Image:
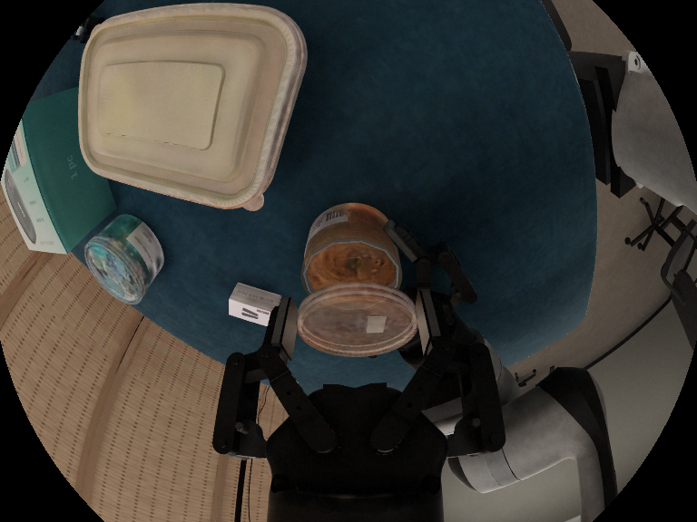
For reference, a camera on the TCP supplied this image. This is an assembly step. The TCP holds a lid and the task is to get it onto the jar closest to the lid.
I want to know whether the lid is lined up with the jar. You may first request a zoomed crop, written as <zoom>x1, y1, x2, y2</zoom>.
<zoom>270, 220, 450, 400</zoom>
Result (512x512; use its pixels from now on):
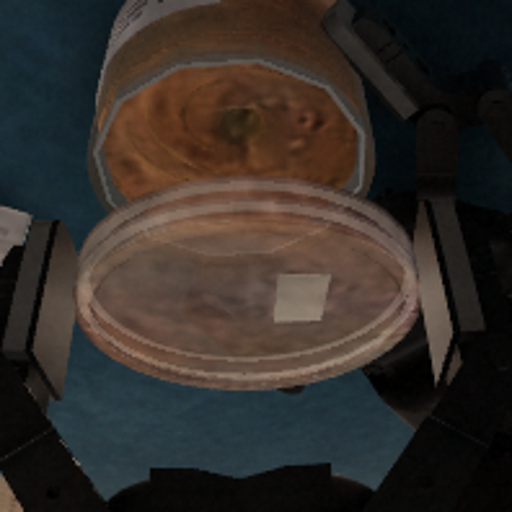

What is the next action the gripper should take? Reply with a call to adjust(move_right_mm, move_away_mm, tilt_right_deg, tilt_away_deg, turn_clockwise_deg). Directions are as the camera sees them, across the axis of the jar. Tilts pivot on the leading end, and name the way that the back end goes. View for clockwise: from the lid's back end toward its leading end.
adjust(-3.8, -5.0, 0, -5, 0)
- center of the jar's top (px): [231, 170]
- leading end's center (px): [247, 284]
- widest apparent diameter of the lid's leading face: 337 px
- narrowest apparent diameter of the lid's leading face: 181 px
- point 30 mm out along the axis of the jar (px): [231, 251]
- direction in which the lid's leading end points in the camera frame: [0.01, -0.70, 0.71]
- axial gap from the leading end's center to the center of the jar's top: 36.7 mm
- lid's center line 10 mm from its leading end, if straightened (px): [247, 316]
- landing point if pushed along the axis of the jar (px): [244, 182]
